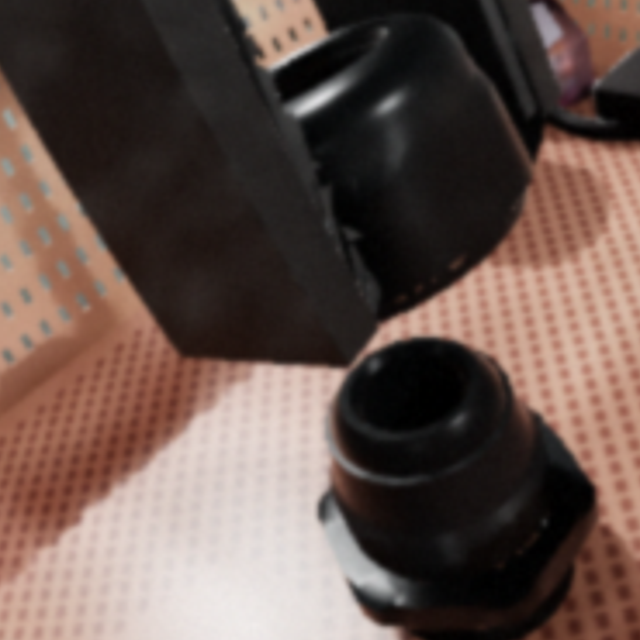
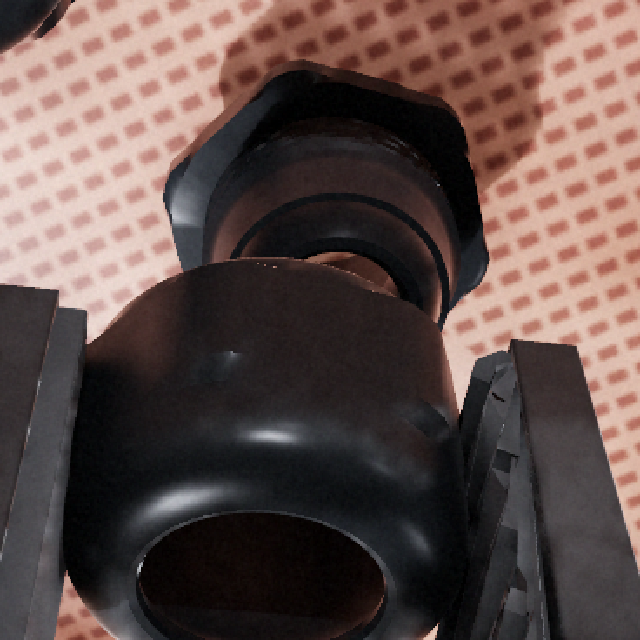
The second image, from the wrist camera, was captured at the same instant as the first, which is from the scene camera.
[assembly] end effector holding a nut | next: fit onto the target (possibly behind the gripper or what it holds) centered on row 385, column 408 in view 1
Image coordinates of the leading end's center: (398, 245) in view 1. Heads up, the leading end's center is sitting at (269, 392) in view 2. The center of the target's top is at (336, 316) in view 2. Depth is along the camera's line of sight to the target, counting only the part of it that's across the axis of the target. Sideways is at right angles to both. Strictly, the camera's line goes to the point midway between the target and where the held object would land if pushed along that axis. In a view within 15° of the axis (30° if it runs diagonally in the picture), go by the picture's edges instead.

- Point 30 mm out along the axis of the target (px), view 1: (348, 208)
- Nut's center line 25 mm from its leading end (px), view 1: (305, 81)
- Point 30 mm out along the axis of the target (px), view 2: (351, 450)
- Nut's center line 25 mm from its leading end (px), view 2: (261, 584)
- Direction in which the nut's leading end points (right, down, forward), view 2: [0.06, -0.66, 0.75]
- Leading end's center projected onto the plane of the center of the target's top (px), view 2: (268, 315)
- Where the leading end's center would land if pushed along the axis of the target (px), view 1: (429, 346)
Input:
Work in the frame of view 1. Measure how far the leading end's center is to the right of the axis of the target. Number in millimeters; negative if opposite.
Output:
5
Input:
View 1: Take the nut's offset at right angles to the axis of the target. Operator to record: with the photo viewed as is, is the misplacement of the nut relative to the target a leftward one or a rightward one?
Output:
Rightward
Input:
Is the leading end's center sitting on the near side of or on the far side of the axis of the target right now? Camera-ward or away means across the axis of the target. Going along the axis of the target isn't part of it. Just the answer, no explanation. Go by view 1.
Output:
Far side
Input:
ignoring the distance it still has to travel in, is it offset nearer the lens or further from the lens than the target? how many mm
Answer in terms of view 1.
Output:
further from the lens, 6 mm
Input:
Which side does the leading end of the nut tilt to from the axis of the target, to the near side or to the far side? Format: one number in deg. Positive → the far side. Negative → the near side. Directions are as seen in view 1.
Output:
-11
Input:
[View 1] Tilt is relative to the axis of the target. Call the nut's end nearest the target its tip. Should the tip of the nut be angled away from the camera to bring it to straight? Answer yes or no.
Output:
yes
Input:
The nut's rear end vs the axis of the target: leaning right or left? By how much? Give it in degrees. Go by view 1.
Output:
Left, 12°
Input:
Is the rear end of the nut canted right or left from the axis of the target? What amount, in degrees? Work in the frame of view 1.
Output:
Left, 12°
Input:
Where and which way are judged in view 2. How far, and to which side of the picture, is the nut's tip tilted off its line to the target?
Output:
3° to the right
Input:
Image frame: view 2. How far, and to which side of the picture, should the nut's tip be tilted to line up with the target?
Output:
3° to the left
